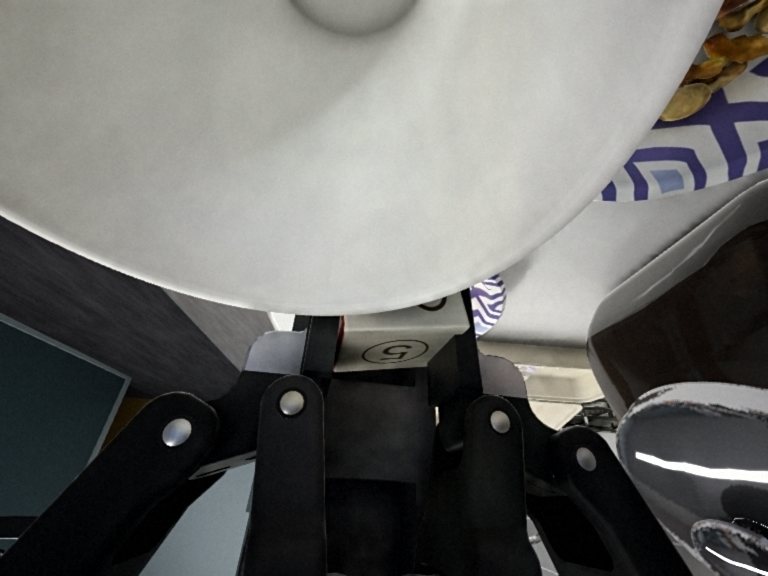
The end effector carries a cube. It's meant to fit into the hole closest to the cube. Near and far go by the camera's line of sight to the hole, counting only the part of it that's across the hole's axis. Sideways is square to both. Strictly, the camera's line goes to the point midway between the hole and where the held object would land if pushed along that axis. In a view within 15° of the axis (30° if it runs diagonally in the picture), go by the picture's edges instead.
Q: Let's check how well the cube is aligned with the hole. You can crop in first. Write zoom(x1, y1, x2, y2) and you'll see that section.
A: zoom(260, 250, 440, 430)
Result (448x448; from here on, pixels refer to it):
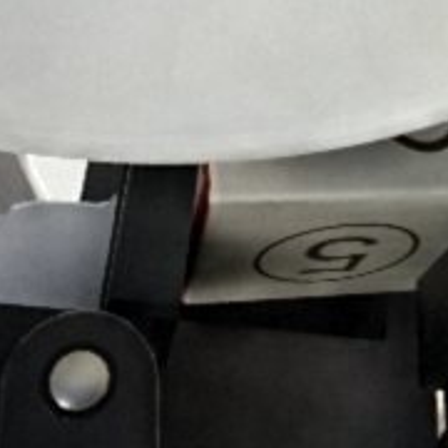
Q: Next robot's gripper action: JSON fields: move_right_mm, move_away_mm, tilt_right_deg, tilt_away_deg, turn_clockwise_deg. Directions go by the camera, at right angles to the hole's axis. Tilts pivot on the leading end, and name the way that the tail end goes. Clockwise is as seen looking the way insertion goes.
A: {"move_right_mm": 0.3, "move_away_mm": -0.1, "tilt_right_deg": 0, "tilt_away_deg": 0, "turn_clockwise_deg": 10}
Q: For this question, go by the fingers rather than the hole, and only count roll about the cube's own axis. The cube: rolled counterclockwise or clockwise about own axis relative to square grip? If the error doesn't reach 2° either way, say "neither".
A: counterclockwise
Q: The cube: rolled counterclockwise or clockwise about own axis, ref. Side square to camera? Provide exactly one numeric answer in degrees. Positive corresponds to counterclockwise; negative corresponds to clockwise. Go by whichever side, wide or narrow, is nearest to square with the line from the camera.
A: 29.4
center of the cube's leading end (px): [292, 185]
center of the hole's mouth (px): [279, 218]
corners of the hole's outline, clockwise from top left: [182, 107], [385, 136], [387, 341], [151, 317]
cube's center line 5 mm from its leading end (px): [300, 168]
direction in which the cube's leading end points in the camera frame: [-0.21, 0.51, 0.83]
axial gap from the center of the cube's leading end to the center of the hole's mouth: 11 mm
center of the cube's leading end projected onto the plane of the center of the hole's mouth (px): [277, 216]
